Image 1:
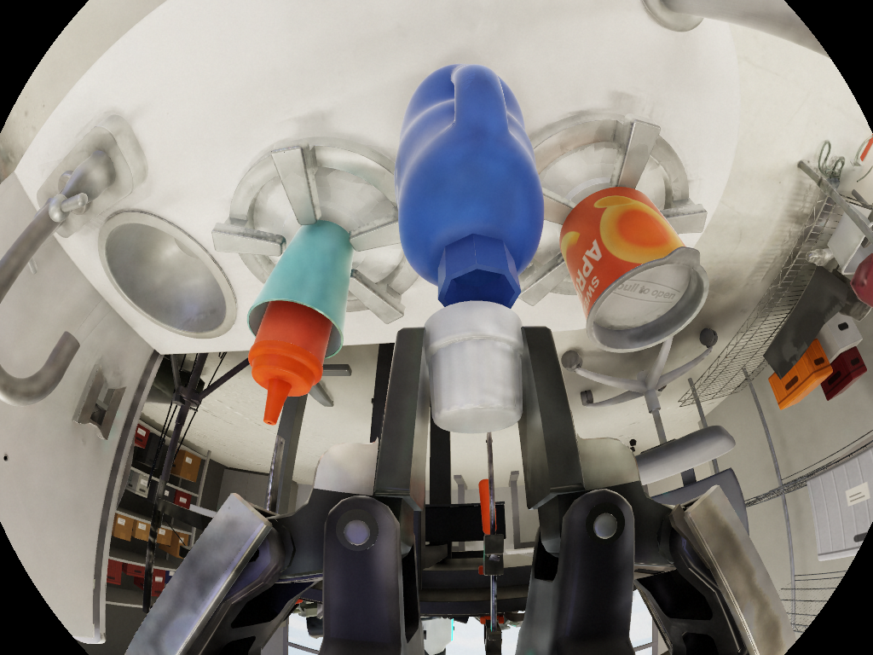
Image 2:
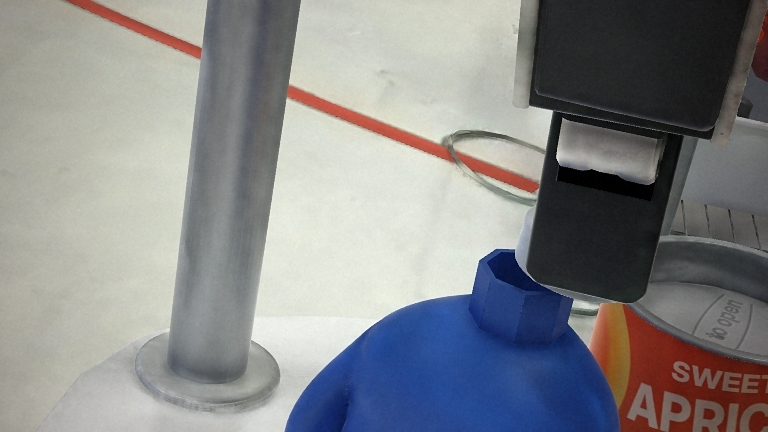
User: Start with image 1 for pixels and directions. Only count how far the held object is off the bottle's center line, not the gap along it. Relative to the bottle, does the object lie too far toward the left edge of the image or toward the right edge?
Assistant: It lies too far toward the left edge.

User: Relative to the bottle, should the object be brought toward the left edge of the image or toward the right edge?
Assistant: It should be brought toward the right edge.

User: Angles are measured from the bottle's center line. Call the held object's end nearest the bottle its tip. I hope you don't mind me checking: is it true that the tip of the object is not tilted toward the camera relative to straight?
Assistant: No

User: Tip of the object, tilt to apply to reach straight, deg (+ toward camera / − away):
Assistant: -2.4°

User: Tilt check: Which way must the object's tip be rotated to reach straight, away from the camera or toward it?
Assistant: The tip must be rotated 2.4° away from the camera.

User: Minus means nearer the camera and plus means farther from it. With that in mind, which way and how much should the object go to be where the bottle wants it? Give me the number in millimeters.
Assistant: -8.6 mm
